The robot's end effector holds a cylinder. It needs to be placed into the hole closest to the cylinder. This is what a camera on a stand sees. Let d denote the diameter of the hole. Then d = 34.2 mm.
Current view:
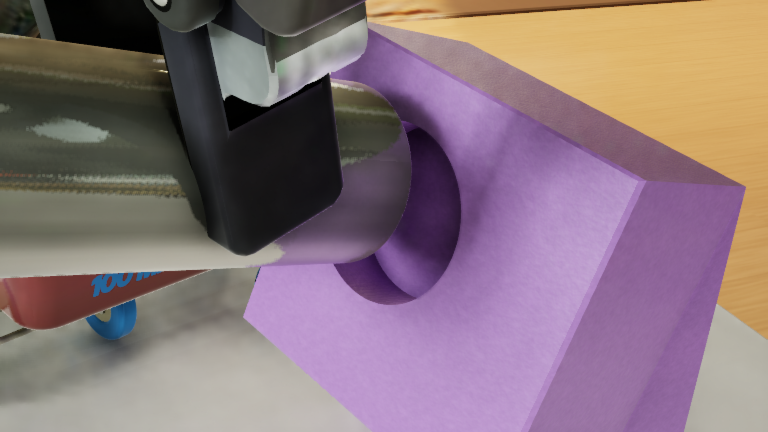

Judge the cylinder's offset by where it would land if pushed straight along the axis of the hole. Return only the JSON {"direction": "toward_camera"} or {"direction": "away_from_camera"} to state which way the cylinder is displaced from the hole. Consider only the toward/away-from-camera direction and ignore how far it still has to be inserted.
{"direction": "away_from_camera"}
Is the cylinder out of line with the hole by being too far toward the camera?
No
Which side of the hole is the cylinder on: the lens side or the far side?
the far side
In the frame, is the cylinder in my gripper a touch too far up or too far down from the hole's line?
up
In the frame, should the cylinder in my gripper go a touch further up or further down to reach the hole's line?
down
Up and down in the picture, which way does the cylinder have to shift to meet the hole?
Down
